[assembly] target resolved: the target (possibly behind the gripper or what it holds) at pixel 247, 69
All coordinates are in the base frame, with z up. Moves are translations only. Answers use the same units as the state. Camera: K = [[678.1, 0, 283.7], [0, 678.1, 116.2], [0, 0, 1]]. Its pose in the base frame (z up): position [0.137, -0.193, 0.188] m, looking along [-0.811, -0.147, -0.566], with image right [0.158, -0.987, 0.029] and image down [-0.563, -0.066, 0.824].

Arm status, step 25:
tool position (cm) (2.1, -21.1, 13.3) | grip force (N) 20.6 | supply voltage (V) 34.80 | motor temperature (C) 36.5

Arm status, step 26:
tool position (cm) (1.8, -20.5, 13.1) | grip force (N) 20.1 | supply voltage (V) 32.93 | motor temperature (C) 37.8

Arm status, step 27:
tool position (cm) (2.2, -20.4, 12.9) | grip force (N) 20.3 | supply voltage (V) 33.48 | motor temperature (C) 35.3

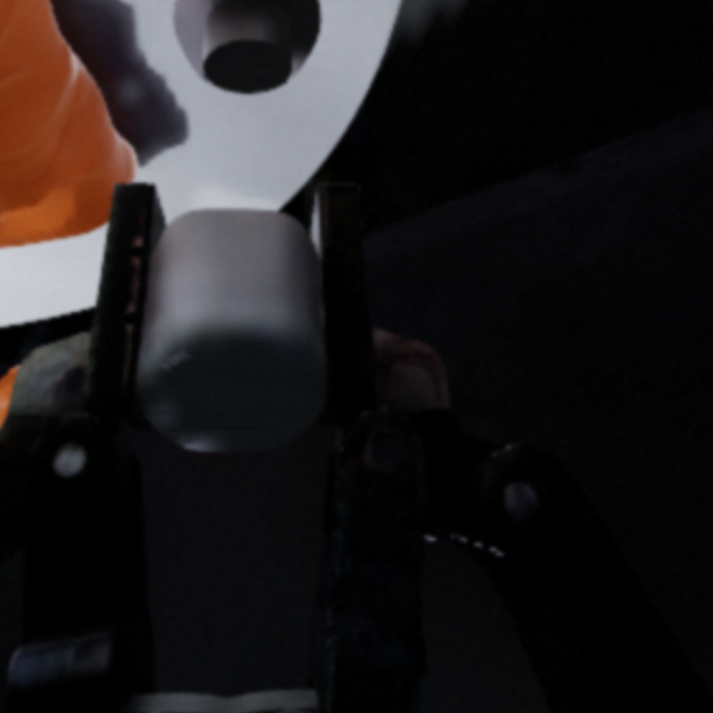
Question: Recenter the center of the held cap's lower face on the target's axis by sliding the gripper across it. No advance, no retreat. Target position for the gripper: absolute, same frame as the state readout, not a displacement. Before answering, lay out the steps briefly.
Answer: Now at (2.2, -20.4, 12.9)
Move by (0.9, -0.1, 0.0)
x: 2.2 + 0.9 = 3.1
y: -20.4 - 0.1 = -20.5
z: 12.9 + 0.0 = 12.9
So: (3.1, -20.5, 12.9)

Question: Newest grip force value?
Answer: 20.3 N

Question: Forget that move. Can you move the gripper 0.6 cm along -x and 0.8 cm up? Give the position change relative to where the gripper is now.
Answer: (-0.6, 0.0, 0.8)
